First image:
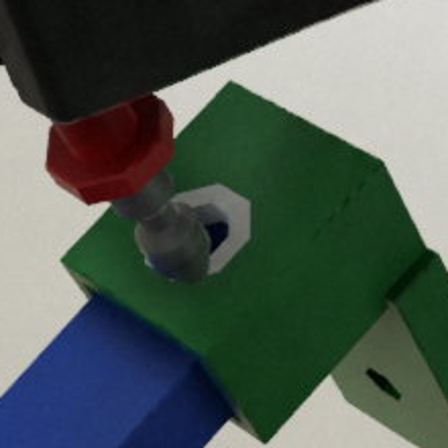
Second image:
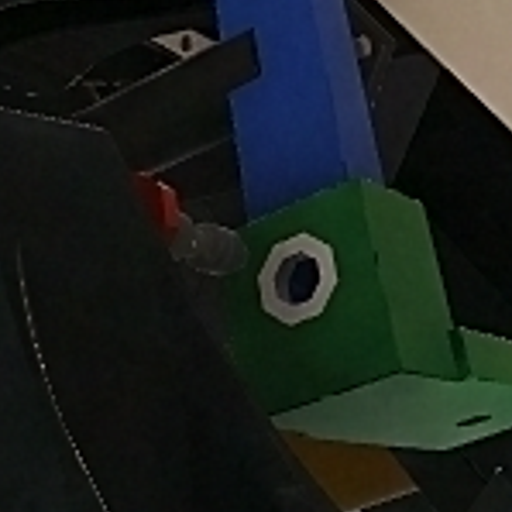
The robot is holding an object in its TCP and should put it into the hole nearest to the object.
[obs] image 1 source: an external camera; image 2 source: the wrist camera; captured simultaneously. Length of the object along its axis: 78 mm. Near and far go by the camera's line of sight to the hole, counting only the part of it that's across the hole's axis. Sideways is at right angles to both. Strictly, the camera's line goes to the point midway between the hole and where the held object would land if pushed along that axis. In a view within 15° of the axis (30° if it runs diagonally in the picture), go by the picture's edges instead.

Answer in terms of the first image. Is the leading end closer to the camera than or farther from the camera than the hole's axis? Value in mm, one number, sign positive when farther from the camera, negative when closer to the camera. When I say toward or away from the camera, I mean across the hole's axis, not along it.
-7.0

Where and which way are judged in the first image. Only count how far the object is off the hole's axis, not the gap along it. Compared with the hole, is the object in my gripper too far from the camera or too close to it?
It's too close to the camera.

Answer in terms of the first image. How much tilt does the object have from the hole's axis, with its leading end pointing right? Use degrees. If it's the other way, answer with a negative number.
0

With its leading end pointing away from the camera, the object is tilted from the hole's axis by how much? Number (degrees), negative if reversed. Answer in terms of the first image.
1

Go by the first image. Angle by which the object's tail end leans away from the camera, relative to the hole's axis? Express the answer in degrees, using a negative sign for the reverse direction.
-1
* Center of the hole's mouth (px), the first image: (197, 232)
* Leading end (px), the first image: (194, 272)
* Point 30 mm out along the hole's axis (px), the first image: (69, 30)
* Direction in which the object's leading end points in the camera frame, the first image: [0.36, 0.56, 0.75]
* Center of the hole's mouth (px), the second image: (297, 279)
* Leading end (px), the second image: (239, 257)
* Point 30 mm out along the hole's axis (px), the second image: (138, 228)
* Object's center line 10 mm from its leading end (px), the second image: (189, 241)
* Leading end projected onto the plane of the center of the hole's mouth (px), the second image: (253, 262)
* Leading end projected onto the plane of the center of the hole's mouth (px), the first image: (206, 290)

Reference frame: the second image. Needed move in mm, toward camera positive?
7.3 mm
